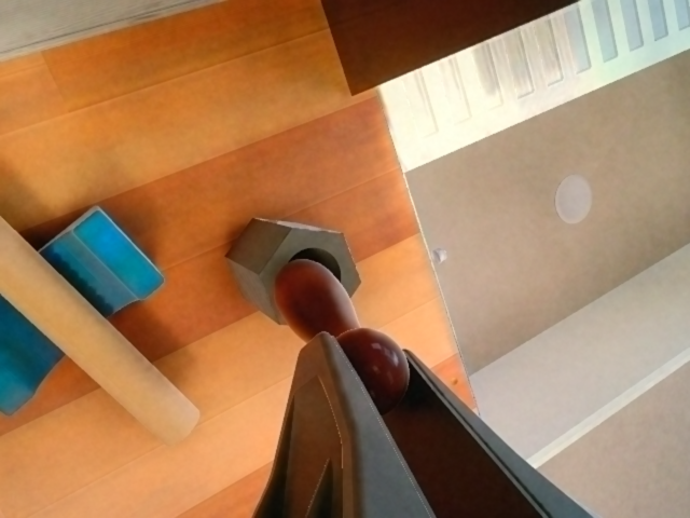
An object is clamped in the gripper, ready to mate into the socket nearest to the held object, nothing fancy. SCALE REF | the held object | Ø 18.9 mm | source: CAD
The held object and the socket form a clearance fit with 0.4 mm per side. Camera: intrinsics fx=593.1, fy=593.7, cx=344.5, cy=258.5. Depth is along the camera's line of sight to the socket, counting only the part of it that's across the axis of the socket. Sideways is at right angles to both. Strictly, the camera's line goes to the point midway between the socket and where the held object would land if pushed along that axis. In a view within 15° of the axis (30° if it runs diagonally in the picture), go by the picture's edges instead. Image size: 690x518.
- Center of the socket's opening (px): (312, 278)
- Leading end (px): (300, 285)
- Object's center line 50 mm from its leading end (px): (346, 347)
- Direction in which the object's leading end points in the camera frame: [-0.28, -0.24, 0.93]
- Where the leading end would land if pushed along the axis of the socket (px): (296, 283)
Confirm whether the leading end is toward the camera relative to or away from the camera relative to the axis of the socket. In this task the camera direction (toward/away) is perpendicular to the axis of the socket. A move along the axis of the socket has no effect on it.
Toward
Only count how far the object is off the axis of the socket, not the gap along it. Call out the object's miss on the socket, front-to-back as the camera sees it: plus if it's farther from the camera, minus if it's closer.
-4 mm
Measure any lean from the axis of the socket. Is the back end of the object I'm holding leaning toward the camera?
Yes.
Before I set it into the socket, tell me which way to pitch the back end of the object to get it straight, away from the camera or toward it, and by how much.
Away from the camera by 4°
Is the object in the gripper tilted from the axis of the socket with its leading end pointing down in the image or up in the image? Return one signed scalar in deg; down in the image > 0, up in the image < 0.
-9
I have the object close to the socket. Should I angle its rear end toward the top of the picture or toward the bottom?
Top
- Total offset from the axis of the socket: 6 mm
